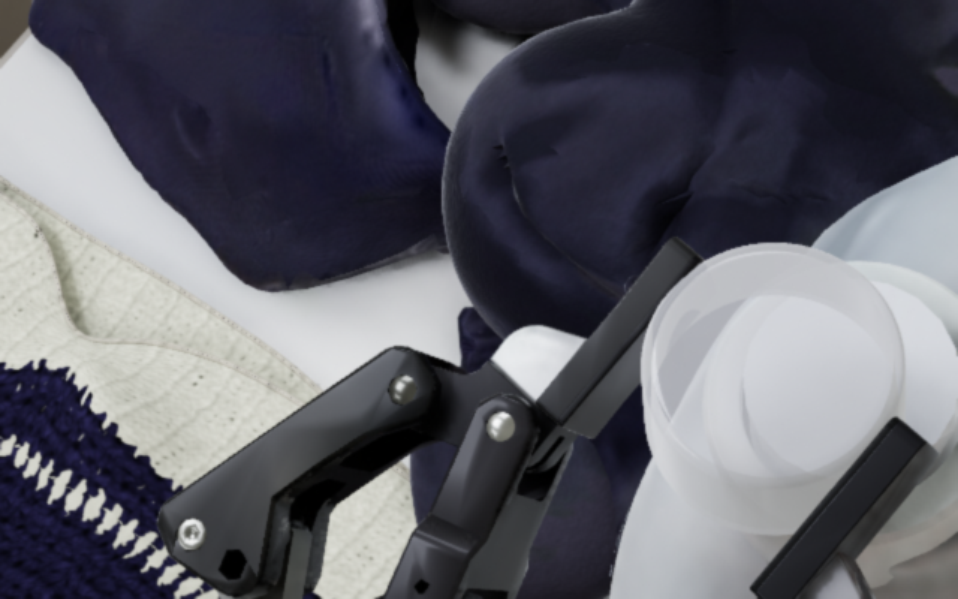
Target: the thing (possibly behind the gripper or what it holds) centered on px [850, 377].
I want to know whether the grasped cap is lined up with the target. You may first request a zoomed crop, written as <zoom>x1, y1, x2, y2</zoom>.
<zoom>438, 79, 958, 599</zoom>
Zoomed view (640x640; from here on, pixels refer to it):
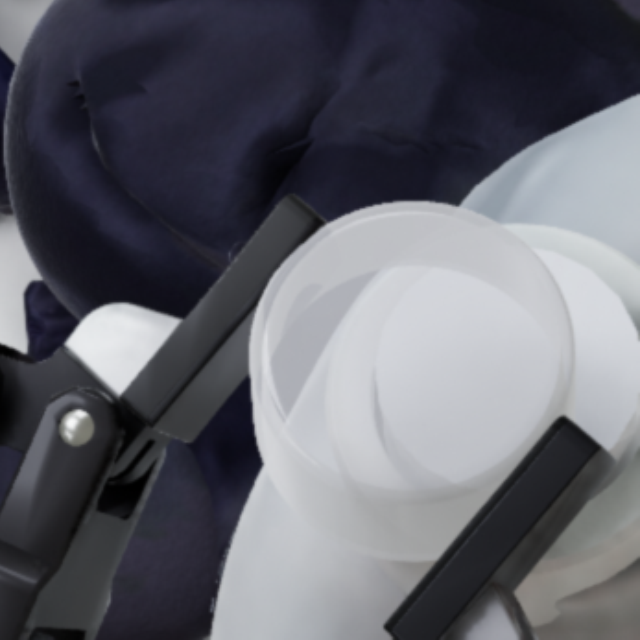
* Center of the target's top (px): (507, 367)
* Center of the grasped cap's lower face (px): (413, 407)
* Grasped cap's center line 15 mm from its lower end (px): (411, 373)
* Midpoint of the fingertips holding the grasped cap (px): (461, 314)
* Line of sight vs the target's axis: 20 degrees
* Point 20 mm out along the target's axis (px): (500, 319)
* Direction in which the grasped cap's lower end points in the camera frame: [0.14, 0.36, 0.92]
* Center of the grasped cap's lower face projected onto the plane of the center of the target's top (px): (424, 452)
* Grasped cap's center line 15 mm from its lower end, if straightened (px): (404, 371)
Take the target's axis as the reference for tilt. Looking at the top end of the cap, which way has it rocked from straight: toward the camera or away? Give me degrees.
Toward the camera, 2°
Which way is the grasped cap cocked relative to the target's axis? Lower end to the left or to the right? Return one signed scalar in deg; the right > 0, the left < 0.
-3
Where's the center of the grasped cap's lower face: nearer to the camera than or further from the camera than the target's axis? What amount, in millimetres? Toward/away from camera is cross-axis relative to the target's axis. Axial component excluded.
Nearer, 11 mm
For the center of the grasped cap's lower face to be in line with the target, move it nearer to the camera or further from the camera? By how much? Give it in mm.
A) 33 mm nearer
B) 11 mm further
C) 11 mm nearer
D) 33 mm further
B
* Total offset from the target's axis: 18 mm
